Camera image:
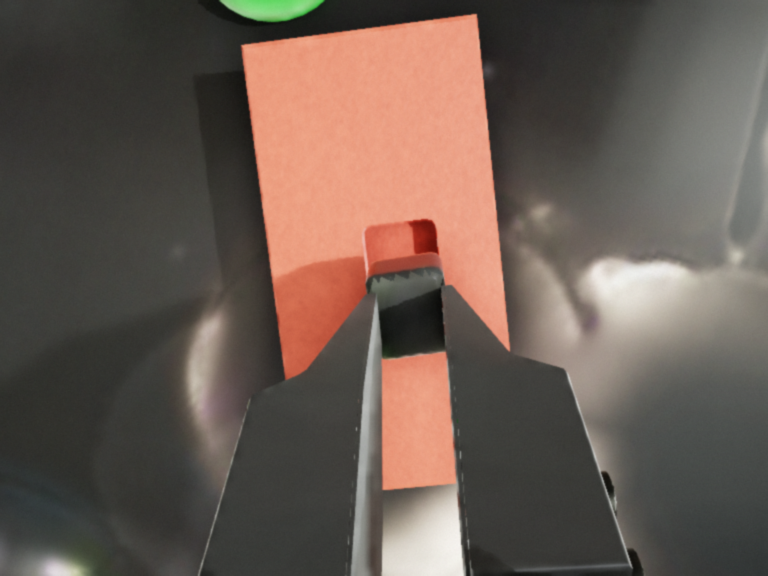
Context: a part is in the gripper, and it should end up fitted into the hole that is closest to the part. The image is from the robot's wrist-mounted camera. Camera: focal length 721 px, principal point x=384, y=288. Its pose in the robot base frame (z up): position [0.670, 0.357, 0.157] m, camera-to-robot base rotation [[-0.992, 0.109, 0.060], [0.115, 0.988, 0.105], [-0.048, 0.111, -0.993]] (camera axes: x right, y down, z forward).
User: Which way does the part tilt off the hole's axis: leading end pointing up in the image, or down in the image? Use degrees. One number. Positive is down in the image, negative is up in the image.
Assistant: -12
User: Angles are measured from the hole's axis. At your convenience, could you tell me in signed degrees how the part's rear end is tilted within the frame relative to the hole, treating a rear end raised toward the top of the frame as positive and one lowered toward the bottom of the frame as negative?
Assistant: -12°
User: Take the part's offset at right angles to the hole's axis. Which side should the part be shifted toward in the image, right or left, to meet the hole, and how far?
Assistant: Left, 1.6 mm
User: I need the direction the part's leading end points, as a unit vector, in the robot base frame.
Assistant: [-0.01, -0.21, -0.98]
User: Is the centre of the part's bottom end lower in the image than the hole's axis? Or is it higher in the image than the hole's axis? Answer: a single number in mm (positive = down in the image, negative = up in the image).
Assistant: 3.6
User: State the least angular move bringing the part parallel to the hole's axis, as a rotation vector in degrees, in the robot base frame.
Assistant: [12, -1, 0]
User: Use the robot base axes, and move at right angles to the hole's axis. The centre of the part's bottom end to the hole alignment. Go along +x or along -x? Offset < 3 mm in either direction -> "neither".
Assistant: neither
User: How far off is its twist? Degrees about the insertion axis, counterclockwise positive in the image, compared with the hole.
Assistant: +3
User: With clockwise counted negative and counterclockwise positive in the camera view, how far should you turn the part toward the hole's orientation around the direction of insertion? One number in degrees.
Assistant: -3°
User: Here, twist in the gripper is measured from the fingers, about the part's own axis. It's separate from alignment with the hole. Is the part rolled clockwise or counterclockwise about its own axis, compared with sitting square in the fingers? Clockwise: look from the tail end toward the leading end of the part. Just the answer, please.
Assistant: counterclockwise
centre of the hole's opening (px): x=402, y=264
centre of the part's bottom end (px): x=410, y=294
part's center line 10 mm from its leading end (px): x=409, y=315
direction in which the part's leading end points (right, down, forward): [0.04, -0.31, 0.95]
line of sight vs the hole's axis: 5 deg
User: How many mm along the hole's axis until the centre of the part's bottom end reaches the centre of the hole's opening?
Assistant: Can't tell exactly from nearly end-on: about 11 to 25 mm. A look from the side would settle it.
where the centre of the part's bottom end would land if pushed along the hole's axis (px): x=411, y=283
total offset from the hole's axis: 4.0 mm
